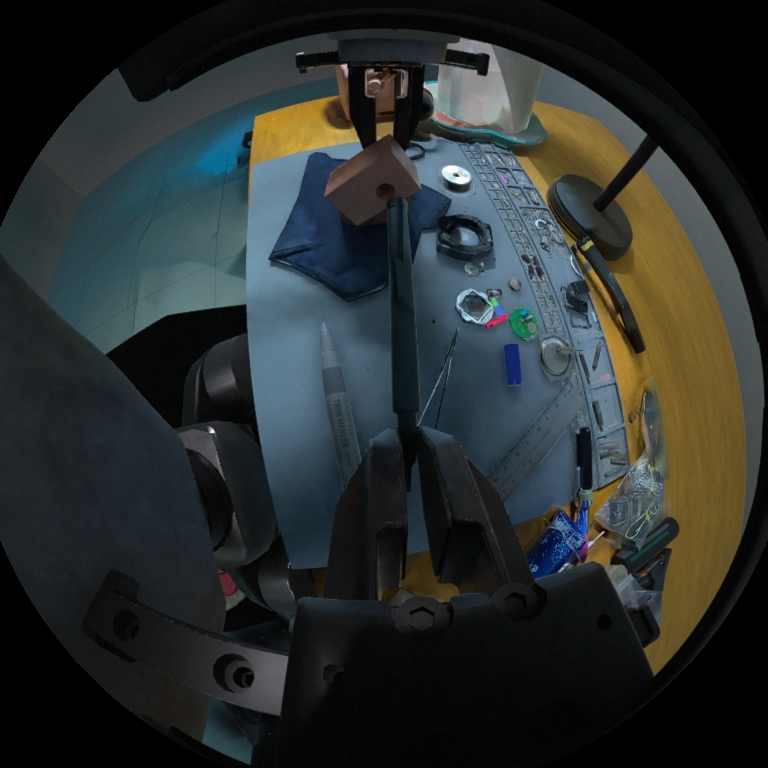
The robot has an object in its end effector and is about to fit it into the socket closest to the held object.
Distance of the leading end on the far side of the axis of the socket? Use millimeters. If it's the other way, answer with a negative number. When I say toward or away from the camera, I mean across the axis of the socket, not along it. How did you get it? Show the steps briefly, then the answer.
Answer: Leading end at (396, 202), socket at (385, 191)
Gap along the axis ≈ 18.4 mm
Pushed straight in, it lands at (394, 186)
Its miss has a component of 4.5 px closer to the camera
Scale that way ≈ 1.42 px/mm
Offset = 4.5 / 1.42 = 3.2 mm
Answer: -3.2
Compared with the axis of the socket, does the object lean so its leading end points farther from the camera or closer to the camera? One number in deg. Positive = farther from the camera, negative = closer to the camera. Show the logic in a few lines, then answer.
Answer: If it were straight, the object would be seen about 32° from end-on
It's seen about 40° from end-on
Its rear end leans 40 - 32 = 8° farther from the camera, so its leading end points closer to the camera
Answer: -8
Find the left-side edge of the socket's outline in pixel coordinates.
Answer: (375, 192)
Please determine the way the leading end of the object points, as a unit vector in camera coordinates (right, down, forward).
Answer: [-0.02, -0.97, 0.23]
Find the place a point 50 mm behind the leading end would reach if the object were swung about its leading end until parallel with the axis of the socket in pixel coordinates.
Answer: (401, 267)
